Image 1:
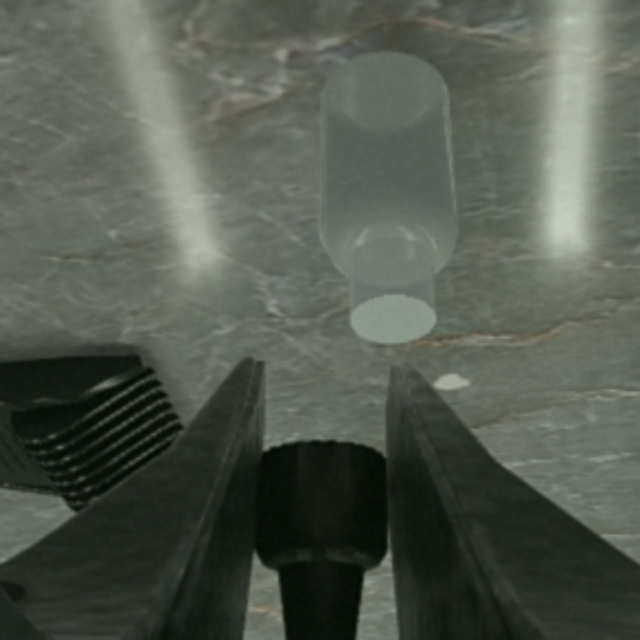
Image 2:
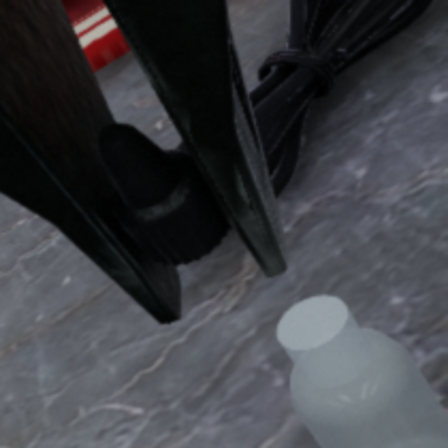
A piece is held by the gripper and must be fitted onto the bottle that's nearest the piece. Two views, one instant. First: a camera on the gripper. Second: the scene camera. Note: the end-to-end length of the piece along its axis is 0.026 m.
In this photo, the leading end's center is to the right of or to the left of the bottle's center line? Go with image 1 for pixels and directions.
Left

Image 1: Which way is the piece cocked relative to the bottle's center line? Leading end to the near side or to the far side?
Near side

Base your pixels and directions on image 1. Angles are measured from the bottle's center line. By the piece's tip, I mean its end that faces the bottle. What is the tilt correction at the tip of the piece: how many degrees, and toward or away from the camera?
11° away from the camera

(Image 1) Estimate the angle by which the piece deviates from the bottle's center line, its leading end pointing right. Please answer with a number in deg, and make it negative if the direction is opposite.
0

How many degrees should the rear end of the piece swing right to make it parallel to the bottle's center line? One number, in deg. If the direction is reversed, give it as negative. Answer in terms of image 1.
0

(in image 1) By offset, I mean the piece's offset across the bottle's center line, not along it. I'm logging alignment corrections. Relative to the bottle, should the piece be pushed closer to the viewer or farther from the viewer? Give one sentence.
It should be pushed farther from the viewer.

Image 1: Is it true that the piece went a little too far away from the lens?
No
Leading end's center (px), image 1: [322, 459]
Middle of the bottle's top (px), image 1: [392, 320]
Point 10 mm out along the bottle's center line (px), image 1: [395, 384]
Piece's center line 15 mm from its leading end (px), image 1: [321, 591]
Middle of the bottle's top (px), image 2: [311, 322]
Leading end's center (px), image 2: [187, 226]
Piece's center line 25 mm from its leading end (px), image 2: [112, 136]
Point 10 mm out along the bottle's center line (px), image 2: [284, 281]
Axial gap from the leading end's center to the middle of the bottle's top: 23 mm
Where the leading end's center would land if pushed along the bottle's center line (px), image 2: [253, 320]
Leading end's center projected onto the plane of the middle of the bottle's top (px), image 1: [323, 296]

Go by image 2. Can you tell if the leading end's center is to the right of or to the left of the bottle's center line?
Left

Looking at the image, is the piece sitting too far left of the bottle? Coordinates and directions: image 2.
Yes
